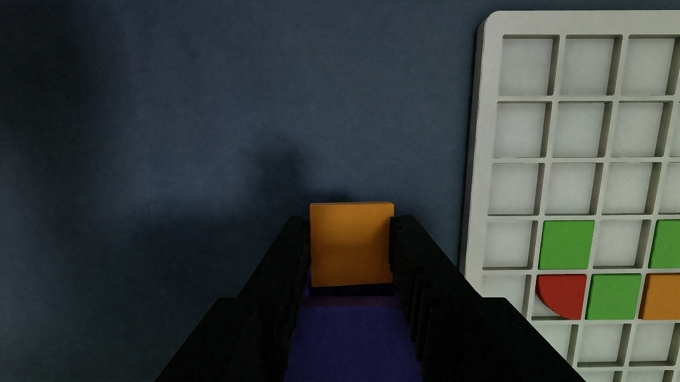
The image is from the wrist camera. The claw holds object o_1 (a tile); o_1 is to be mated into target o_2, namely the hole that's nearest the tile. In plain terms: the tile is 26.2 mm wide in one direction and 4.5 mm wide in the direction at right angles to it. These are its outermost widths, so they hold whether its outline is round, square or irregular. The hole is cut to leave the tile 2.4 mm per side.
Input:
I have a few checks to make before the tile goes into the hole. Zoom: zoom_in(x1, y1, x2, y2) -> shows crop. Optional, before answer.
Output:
zoom_in(230, 140, 420, 330)
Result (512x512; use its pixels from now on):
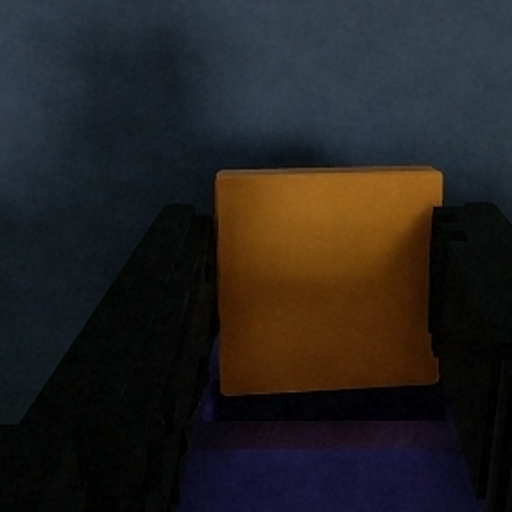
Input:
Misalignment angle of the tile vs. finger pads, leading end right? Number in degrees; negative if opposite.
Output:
0
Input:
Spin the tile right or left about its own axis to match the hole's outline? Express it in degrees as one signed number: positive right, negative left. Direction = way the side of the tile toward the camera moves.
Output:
-5
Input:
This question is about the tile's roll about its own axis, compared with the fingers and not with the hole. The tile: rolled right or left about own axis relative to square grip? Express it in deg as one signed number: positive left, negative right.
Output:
-6
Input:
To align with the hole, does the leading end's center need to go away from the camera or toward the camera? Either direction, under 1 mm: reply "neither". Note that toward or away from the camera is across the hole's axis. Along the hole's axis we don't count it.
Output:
Away
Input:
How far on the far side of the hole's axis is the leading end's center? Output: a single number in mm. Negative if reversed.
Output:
-1.8
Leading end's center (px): (328, 381)
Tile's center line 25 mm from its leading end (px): (328, 180)
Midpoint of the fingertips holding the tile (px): (328, 266)
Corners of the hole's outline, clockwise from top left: (212, 379), (445, 378), (464, 420), (201, 421)
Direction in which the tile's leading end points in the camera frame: [0.01, 0.99, 0.12]
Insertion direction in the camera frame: [0.01, 0.99, 0.13]
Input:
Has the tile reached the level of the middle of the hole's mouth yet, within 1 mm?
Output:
No
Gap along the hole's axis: 3.3 mm
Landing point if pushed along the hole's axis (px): (328, 406)
